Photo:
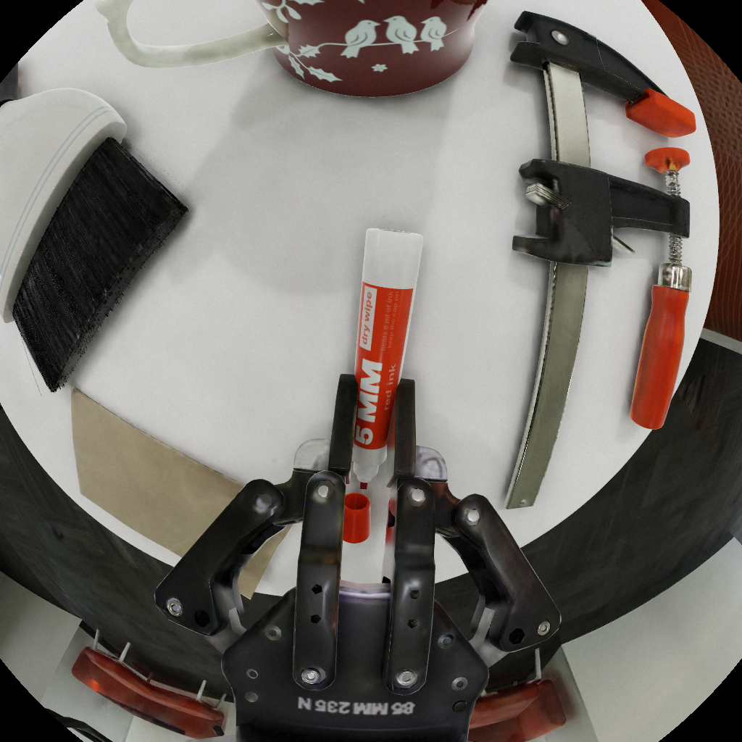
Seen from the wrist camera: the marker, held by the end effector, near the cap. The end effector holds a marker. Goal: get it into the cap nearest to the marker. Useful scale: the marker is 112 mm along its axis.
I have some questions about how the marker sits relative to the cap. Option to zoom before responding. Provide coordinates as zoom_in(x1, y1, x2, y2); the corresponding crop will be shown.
zoom_in(300, 420, 430, 550)
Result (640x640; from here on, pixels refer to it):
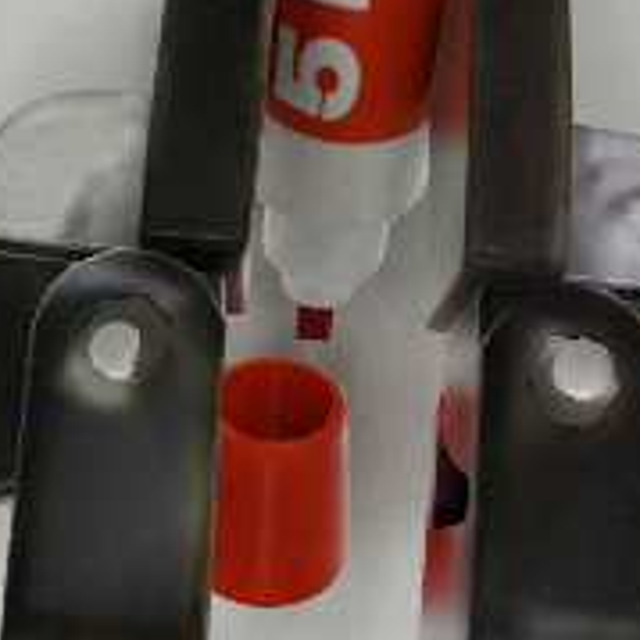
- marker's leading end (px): [313, 328]
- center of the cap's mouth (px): [274, 401]
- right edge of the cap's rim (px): [333, 405]
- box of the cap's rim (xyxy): [216, 363, 333, 441]
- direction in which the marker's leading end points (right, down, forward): [-0.10, 0.88, 0.46]
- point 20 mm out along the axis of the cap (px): [285, 251]
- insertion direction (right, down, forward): [-0.08, 0.94, 0.34]
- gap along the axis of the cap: 13.4 mm
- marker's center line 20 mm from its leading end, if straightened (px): [327, 160]
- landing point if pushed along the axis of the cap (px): [304, 426]
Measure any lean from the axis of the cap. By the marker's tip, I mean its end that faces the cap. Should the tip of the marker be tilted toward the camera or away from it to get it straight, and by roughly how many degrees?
Toward the camera, 8°
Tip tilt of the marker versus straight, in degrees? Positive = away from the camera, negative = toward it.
+8°
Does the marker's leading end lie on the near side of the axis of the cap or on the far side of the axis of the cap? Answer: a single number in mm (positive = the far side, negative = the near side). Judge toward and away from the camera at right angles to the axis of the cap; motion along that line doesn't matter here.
-3.5
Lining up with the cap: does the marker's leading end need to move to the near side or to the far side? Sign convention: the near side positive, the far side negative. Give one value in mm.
-3.5
